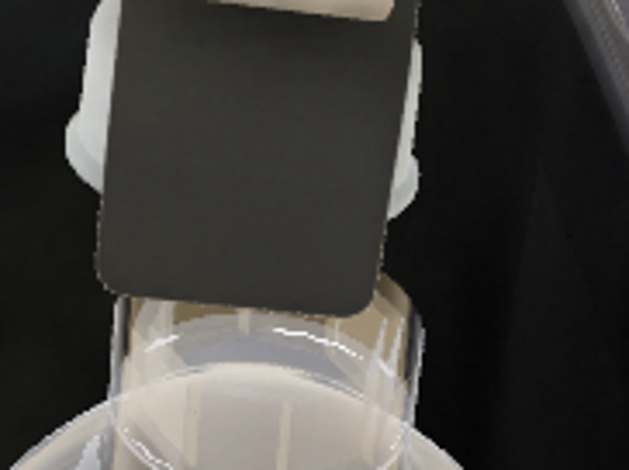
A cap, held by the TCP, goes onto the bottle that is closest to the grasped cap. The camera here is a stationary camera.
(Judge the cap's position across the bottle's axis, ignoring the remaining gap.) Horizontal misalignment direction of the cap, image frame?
left

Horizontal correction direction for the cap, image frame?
right

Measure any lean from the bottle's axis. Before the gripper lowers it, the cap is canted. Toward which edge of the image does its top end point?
Right

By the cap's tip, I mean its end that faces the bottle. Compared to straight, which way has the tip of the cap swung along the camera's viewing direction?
Toward the camera

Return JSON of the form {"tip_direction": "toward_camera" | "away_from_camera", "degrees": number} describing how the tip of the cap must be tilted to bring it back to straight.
{"tip_direction": "away_from_camera", "degrees": 12}

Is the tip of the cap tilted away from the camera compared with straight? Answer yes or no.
no

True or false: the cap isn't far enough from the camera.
False

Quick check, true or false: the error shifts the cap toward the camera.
False
